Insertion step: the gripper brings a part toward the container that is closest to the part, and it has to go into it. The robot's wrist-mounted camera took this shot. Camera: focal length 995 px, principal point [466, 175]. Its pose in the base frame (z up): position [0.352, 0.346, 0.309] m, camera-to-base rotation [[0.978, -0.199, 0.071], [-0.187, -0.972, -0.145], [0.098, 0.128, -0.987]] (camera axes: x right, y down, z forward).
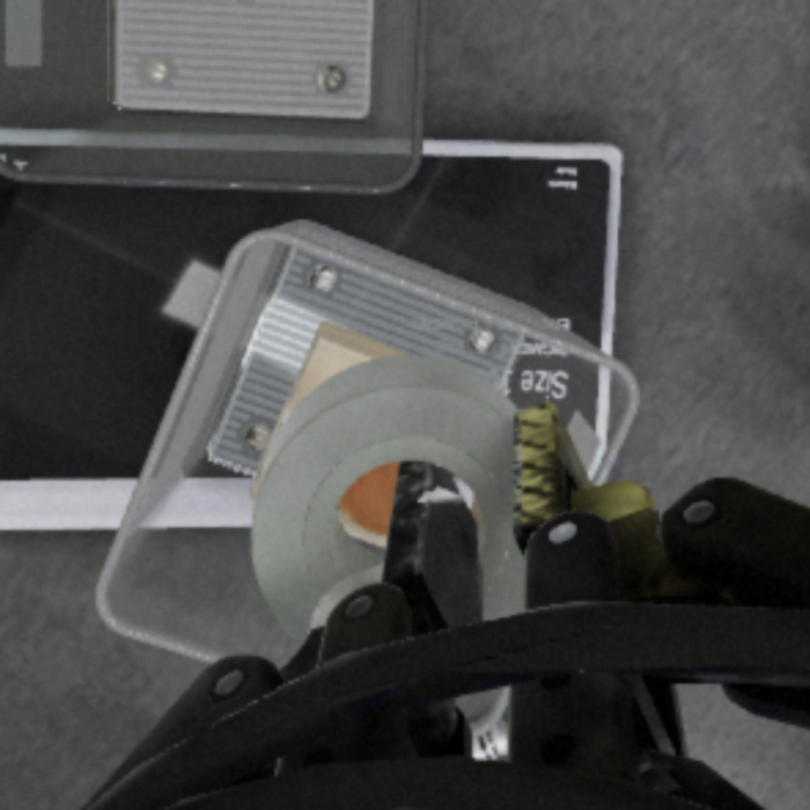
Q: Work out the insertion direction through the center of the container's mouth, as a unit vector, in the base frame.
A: [0.00, 0.00, -1.00]

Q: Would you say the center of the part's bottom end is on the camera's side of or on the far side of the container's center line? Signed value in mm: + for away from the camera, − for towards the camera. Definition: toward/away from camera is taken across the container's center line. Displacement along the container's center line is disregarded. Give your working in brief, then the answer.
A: Leading end at [404, 490], container at [371, 497]
Gap along the axis ≈ 32.7 mm
Pushed straight in, it lands at [399, 426]
Its miss has a component of 68.7 px towards the camera
Scale that way ≈ 4.22 px/mm
Offset = 68.7 / 4.22 = 16.3 mm
=> -16.3

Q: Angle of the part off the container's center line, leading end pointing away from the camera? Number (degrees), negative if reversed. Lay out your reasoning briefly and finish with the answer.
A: If it were straight, the part would be seen about 25° from end-on
It's seen about 23° from end-on
Its rear end leans 25 - 23 = 2° towards the camera, so its leading end points away from the camera
=> 2

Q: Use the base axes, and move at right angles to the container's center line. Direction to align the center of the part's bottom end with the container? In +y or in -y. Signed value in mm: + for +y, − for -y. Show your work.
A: Move right ≈ -6.9 mm, along [0.99, -0.16, 0.00]
Move away from the camera ≈ 16.3 mm, along [-0.16, -0.99, 0.00]
y: -6.9 × -0.16 + 16.3 × -0.99 = -15.0 mm
=> -15.0

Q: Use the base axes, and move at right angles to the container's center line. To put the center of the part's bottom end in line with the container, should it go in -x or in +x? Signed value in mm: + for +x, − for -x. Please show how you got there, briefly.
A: Move right ≈ -6.9 mm, along [0.99, -0.16, 0.00]
Move away from the camera ≈ 16.3 mm, along [-0.16, -0.99, 0.00]
x: -6.9 × 0.99 + 16.3 × -0.16 = -9.4 mm
=> -9.4

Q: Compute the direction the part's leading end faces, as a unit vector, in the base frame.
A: [0.00, -0.03, -1.00]
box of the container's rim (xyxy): [93, 229, 642, 742]
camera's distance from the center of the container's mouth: 23.8 cm
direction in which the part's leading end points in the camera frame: [-0.09, -0.10, 0.99]
